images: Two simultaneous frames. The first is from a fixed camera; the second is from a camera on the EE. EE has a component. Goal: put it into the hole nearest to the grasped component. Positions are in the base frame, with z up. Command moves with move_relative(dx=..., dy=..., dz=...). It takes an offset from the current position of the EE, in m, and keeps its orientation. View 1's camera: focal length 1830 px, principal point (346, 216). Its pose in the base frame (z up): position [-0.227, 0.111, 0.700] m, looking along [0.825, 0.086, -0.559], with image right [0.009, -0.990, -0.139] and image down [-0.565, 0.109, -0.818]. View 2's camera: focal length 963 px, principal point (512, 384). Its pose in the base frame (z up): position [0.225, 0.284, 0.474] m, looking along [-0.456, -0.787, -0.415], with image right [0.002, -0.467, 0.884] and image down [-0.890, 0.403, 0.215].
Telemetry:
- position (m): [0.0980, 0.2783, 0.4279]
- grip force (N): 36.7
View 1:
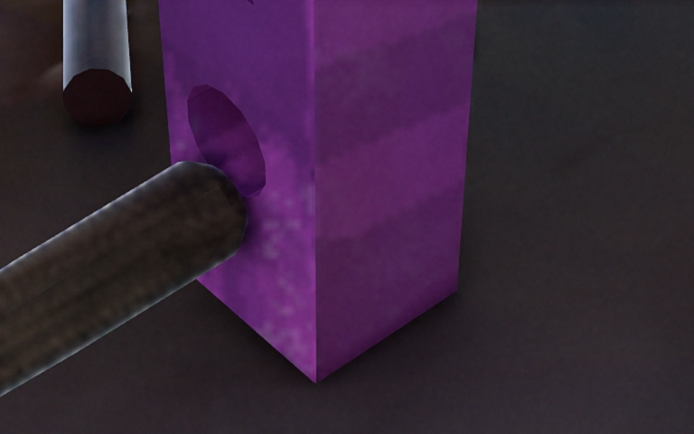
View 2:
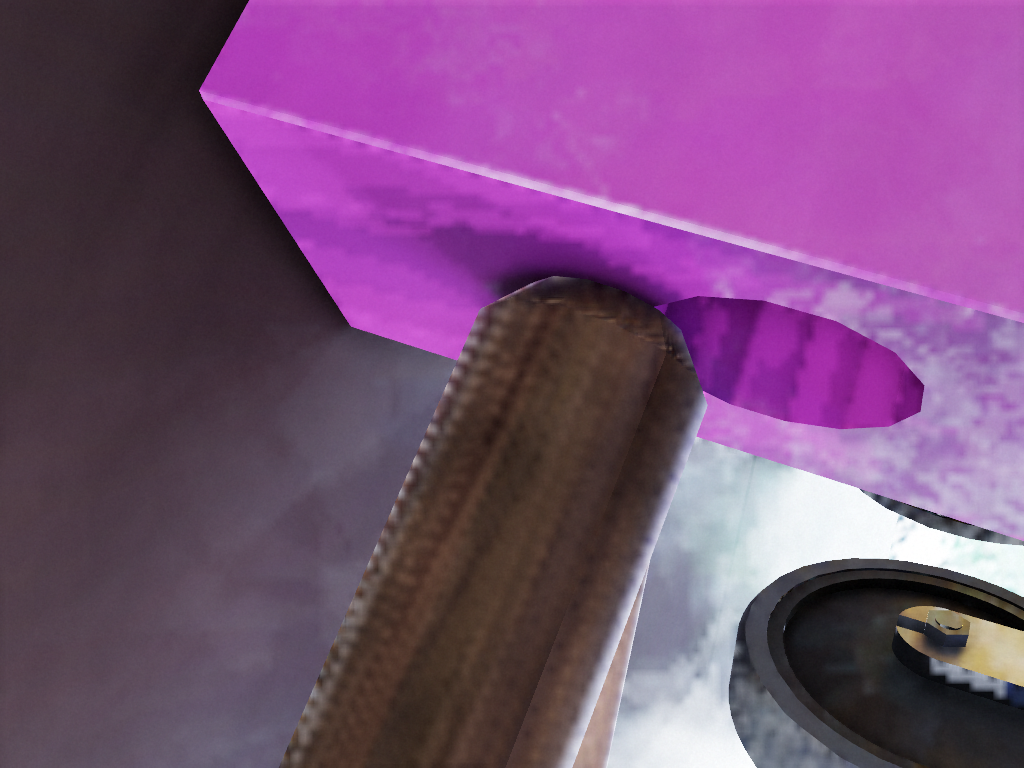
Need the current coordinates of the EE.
[0.0980, 0.2783, 0.4279]
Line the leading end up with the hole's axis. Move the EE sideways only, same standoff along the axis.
move_relative(dx=-0.0041, dy=-0.0036, dz=0.0196)
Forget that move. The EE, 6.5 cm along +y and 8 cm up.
move_relative(dx=0.0000, dy=0.0650, dz=0.0800)
